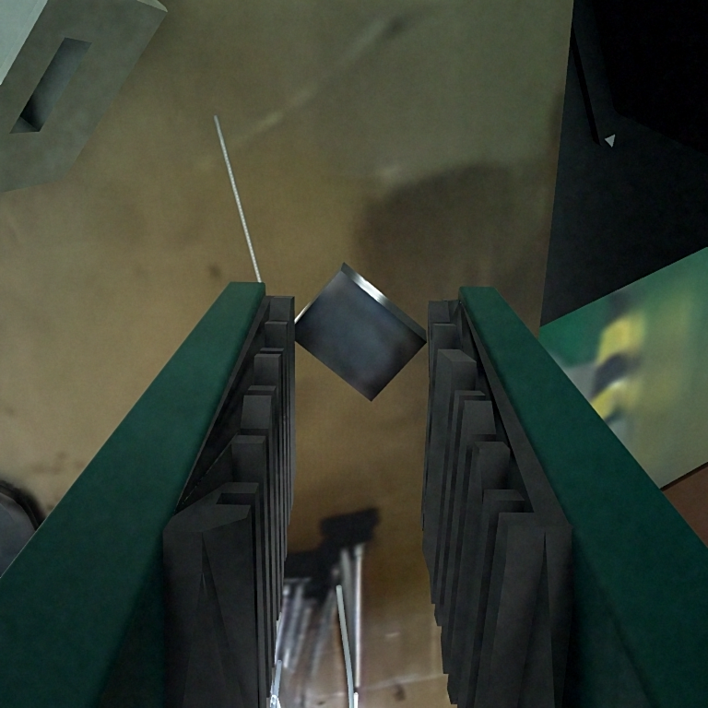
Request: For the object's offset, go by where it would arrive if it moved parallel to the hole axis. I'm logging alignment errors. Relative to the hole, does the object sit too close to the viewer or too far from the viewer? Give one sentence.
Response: It sits too far from the viewer.
